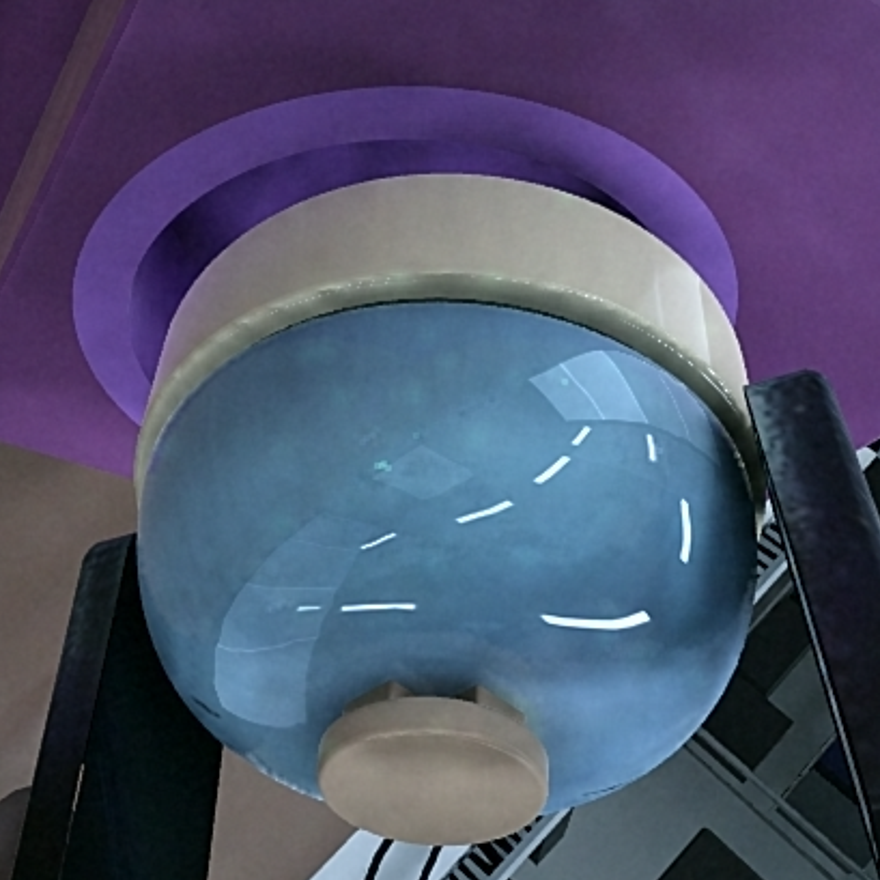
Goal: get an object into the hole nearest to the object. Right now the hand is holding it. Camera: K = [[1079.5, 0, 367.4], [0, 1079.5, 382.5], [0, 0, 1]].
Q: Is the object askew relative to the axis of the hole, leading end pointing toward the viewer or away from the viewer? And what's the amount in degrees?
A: 13° away

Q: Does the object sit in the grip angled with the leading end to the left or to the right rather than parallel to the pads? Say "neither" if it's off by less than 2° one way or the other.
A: neither

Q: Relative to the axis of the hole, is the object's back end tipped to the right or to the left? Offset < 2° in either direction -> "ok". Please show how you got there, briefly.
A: Leading end at [445, 424]
30 mm back along its center line: [437, 642]
If it were straight, that would be at [454, 676]
The difference has a component of 17.3 px to the left
At about 10.33 px/mm, that's 17.3 / 10.33 = 1.7 mm
Its back end leans asin(1.7 / 30) = 3° that way, so its leading end points to the right
Final answer: left

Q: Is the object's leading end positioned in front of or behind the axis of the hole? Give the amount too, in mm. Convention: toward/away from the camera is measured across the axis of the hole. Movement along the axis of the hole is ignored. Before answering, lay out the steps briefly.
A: Leading end at [445, 424], hole at [402, 348]
Gap along the axis ≈ 13.7 mm
Pushed straight in, it lands at [442, 332]
Its miss has a component of 14.6 px toward the viewer
Scale that way ≈ 5.0 px/mm
Offset = 14.6 / 5.0 = 2.9 mm
Final answer: 2.9 mm in front
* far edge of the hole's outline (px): [408, 486]
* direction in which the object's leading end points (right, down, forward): [0.08, -0.66, 0.75]
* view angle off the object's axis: 43°
